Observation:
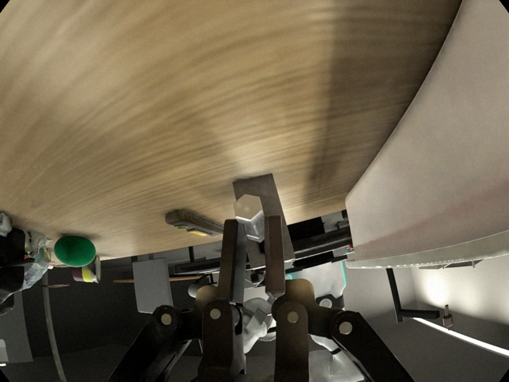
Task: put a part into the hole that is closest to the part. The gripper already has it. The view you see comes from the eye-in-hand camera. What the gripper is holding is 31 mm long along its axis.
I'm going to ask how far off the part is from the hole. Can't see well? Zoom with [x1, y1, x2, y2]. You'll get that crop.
[190, 180, 290, 280]
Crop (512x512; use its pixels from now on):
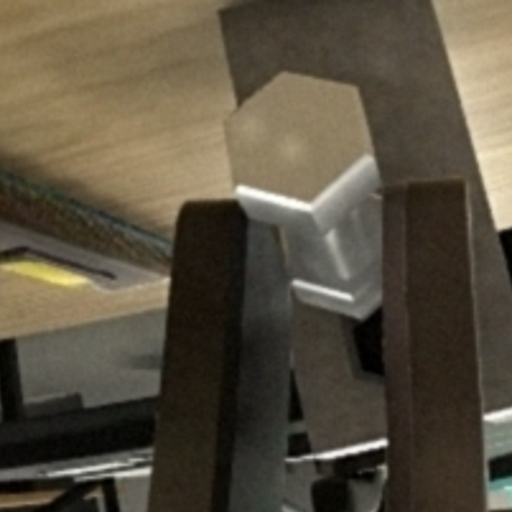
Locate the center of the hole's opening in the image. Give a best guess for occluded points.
(404, 331)
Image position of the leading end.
(348, 261)
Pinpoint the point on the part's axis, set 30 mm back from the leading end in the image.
(297, 142)
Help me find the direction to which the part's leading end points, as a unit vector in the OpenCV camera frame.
[0.15, 0.49, 0.86]
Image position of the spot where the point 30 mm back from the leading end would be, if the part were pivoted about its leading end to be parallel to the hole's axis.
(337, 193)
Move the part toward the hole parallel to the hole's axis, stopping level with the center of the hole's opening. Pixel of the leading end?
(356, 309)
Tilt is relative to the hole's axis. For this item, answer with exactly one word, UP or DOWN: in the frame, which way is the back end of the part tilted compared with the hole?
UP
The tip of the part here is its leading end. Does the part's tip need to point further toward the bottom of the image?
No
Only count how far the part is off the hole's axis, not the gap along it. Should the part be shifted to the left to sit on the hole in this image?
No
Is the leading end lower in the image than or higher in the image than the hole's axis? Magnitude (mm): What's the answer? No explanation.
Higher, 3.1 mm
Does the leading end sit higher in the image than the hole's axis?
Yes
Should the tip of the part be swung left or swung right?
It should be swung left.
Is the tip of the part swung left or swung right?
It's swung right.
